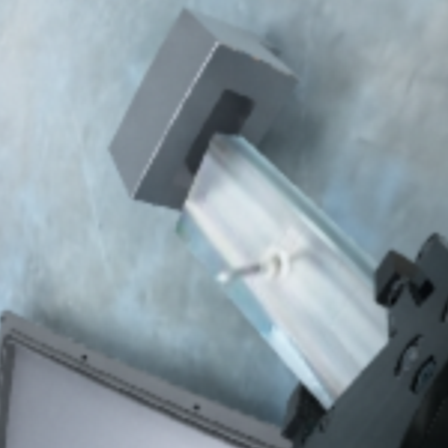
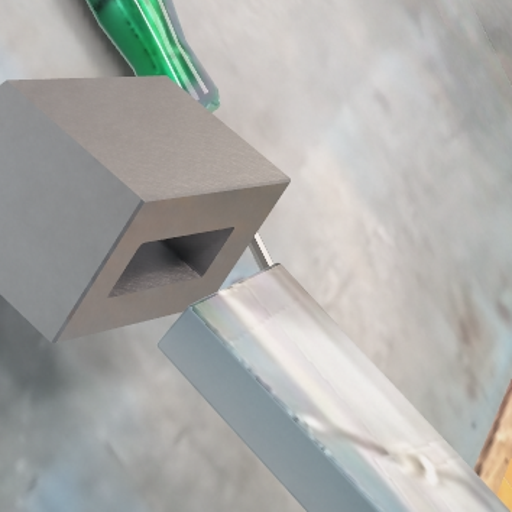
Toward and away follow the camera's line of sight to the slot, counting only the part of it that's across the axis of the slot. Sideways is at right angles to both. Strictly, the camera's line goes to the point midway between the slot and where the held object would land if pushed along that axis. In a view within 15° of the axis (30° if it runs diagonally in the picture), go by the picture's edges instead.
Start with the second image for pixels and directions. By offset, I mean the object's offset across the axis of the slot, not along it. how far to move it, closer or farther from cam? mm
farther, 9 mm
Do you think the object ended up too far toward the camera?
Yes
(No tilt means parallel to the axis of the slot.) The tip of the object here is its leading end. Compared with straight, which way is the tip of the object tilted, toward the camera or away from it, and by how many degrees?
Toward the camera, 6°
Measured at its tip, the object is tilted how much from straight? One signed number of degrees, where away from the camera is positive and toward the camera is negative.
-6°
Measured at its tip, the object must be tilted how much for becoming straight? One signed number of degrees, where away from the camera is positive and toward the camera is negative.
+6°
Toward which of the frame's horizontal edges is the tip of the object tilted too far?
Toward the top edge
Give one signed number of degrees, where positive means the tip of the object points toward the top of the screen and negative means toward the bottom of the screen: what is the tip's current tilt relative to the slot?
6
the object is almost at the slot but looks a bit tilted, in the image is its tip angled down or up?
its tip is angled up.
